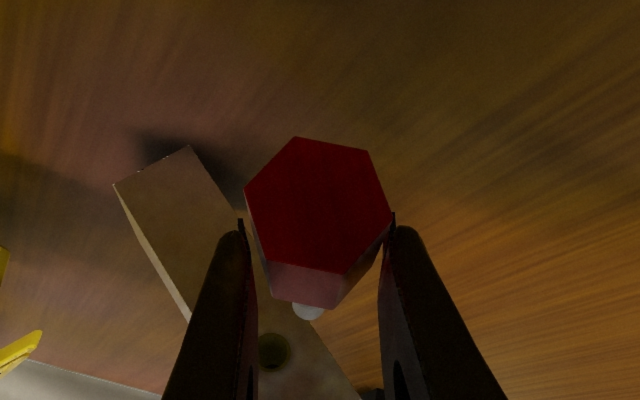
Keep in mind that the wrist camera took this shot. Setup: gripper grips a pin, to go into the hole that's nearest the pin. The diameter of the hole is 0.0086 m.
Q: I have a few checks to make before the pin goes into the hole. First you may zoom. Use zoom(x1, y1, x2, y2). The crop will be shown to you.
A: zoom(210, 200, 390, 380)
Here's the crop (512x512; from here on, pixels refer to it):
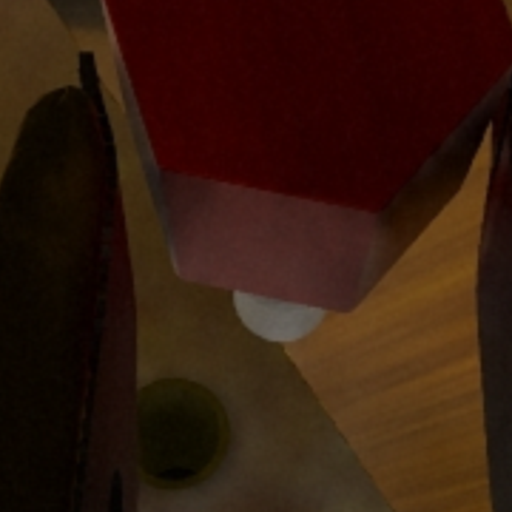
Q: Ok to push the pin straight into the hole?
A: No. Tilt the pin's back end 9° away from the camera, pivoting on its leading end. Move the pin 9 mm left and 6 mm toward the camera. Then push it straight in.
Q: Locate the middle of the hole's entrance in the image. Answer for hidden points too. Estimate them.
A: [173, 433]
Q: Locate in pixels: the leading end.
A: [281, 296]
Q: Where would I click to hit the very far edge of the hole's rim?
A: [174, 387]
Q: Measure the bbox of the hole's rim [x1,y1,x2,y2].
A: [126, 387, 220, 480]
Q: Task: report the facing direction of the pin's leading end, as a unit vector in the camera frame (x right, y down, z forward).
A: [-0.03, 0.32, 0.95]
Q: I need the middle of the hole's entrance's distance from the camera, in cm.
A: 18.9 cm
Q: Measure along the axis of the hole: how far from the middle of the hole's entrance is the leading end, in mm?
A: Hard to tell from nearly end-on: about 17 to 37 mm. A side view would help.
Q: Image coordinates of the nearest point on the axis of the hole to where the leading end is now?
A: [168, 364]
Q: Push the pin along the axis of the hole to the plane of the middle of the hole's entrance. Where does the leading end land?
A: [274, 371]
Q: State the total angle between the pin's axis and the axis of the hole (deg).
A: 9°
